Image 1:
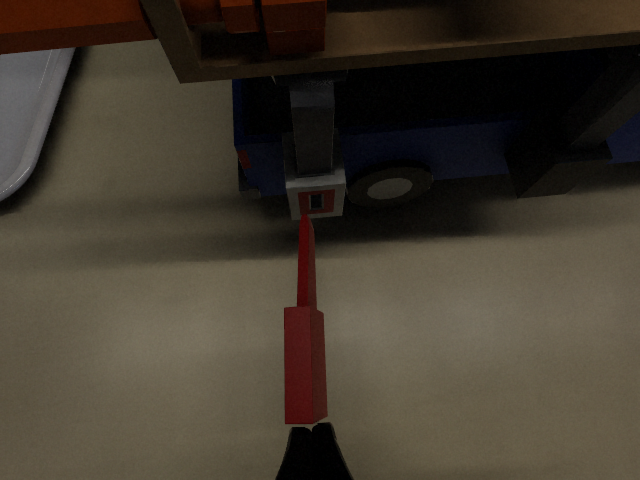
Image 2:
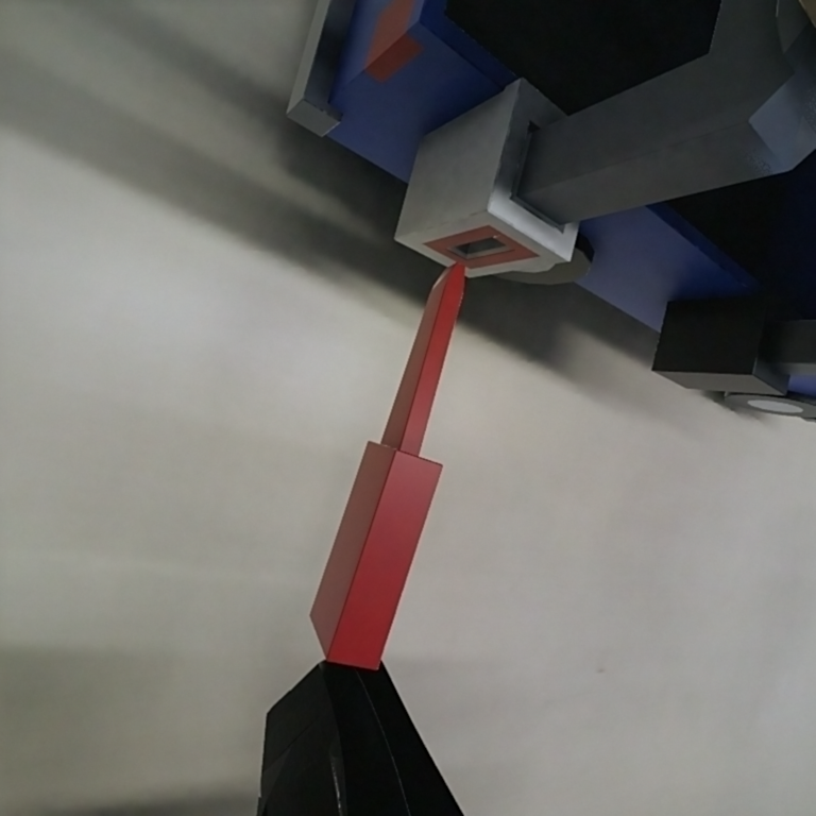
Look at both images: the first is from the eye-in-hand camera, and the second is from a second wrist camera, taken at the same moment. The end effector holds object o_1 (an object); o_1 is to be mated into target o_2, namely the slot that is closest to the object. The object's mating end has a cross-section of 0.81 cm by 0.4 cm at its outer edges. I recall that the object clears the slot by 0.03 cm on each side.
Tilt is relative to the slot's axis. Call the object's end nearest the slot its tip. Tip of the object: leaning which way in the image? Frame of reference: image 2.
Right
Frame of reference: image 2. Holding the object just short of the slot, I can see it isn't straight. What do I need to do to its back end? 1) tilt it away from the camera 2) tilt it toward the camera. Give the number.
1
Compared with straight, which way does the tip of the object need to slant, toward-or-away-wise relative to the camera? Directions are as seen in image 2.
Toward the camera
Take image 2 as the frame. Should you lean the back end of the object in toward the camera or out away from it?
away
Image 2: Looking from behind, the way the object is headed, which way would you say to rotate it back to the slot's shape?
Clockwise.
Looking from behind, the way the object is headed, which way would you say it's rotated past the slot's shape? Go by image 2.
Counterclockwise.
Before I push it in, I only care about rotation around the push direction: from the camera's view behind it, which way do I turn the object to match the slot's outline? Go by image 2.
Clockwise
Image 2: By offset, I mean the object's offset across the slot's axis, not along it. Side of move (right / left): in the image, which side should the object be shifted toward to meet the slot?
Right
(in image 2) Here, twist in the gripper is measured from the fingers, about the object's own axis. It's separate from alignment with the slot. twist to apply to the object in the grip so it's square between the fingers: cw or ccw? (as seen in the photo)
cw
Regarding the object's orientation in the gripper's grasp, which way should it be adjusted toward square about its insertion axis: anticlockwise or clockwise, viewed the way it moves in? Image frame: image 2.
Clockwise
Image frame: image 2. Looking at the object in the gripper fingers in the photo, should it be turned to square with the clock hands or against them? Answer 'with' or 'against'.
with
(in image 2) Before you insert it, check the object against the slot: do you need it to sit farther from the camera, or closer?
Farther
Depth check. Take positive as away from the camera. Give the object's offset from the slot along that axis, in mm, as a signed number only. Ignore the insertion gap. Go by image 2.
-2.8
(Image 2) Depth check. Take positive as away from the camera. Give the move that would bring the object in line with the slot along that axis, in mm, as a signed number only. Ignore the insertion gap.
+2.8
